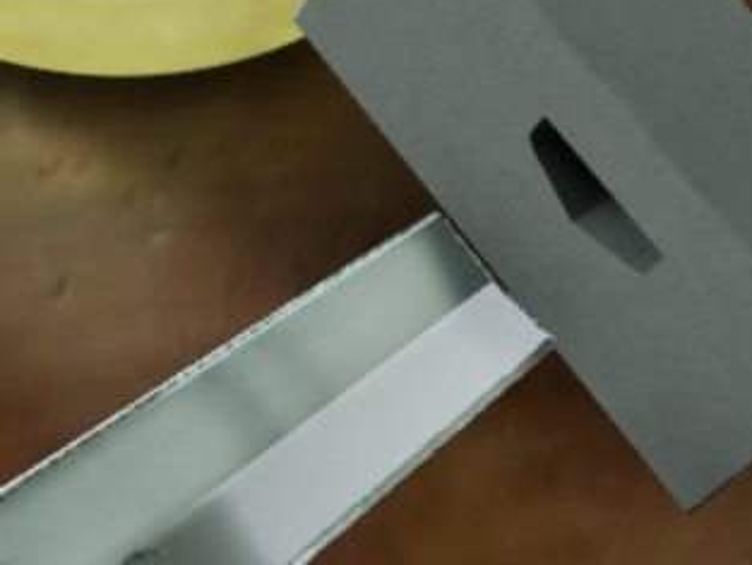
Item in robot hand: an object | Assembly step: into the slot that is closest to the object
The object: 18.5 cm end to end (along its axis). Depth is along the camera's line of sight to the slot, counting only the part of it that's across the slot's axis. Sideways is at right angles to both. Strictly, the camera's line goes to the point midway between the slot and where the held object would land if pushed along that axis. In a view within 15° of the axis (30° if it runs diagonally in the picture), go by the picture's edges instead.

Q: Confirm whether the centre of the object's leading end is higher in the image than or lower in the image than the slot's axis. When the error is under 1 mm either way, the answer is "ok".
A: Lower

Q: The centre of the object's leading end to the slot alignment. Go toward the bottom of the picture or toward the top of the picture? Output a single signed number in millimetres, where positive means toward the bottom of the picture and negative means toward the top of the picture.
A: -1.3

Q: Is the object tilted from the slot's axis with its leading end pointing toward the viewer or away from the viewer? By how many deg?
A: Away, 11°

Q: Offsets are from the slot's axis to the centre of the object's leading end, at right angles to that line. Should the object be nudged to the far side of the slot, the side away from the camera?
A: No

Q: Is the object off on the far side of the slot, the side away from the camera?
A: Yes

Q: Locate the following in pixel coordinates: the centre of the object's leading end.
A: (493, 279)

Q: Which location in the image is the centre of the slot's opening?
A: (588, 203)

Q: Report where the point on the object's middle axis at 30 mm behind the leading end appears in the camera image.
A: (259, 457)

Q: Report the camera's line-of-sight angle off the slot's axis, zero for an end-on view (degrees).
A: 42°

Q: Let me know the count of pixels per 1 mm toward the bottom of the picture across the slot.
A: 8.7

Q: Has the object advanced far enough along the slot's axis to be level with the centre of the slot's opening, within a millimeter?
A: No

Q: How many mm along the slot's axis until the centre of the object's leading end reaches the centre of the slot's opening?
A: 14.7 mm

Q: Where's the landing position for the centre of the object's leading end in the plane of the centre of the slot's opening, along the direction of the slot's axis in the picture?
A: (579, 223)

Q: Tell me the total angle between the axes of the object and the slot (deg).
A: 11°
